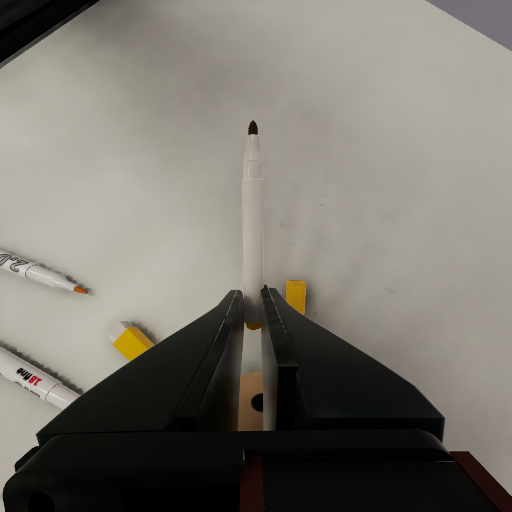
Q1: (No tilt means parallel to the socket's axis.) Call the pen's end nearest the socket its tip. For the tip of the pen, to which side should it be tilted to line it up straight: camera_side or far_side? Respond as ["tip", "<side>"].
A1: ["tip", "camera_side"]

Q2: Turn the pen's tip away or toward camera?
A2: toward

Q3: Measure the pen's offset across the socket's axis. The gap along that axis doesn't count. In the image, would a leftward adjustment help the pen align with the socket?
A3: No

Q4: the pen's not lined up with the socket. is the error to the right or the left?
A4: to the left

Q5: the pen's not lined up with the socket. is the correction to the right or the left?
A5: to the right

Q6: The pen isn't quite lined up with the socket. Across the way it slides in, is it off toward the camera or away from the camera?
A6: away

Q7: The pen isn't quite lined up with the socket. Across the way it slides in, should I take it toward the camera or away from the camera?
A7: toward
